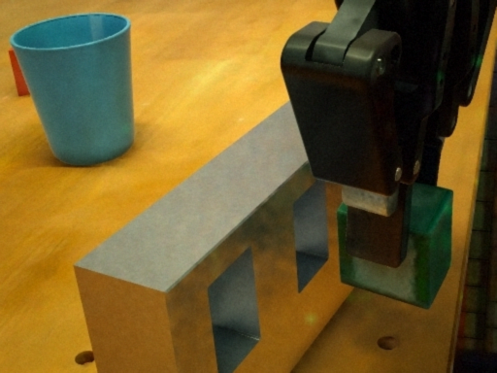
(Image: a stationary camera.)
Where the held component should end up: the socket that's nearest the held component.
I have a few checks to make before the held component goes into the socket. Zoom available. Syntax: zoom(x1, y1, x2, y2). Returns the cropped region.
zoom(190, 103, 460, 373)
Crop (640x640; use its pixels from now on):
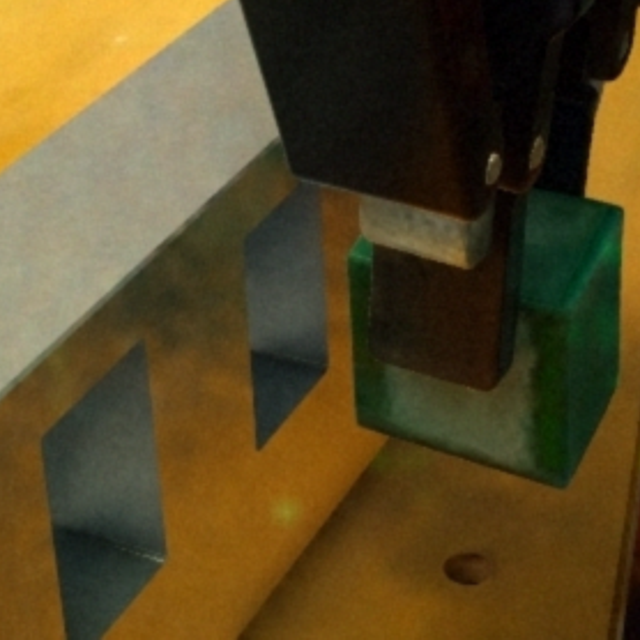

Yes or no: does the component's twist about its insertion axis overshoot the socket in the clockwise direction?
No

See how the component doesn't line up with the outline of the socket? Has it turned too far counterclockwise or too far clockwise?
counterclockwise

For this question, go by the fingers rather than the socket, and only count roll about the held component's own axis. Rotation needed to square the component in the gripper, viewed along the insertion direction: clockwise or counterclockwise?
Clockwise

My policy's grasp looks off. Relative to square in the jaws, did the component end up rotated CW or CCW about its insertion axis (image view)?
CCW

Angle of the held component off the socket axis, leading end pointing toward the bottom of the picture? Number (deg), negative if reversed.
-3

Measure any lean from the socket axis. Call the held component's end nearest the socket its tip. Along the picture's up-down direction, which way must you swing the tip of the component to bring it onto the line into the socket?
Downward

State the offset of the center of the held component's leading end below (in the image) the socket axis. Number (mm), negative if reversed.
-6.1

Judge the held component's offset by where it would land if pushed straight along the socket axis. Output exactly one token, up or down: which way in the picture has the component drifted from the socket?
up

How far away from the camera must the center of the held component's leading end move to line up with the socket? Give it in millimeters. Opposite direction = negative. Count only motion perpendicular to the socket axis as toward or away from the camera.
-9.5

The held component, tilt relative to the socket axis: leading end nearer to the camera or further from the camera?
Nearer

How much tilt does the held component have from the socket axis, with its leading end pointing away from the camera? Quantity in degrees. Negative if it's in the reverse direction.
-3
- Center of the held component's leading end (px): [378, 292]
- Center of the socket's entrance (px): [288, 308]
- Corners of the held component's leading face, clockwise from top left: [406, 153], [413, 324], [352, 427], [338, 255]
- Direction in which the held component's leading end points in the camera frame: [-0.86, -0.23, 0.45]
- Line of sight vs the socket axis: 66°
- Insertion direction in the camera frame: [-0.86, -0.17, 0.48]
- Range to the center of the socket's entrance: 31.4 cm
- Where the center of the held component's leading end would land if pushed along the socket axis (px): [317, 279]
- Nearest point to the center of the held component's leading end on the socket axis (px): [351, 322]
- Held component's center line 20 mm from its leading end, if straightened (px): [489, 316]
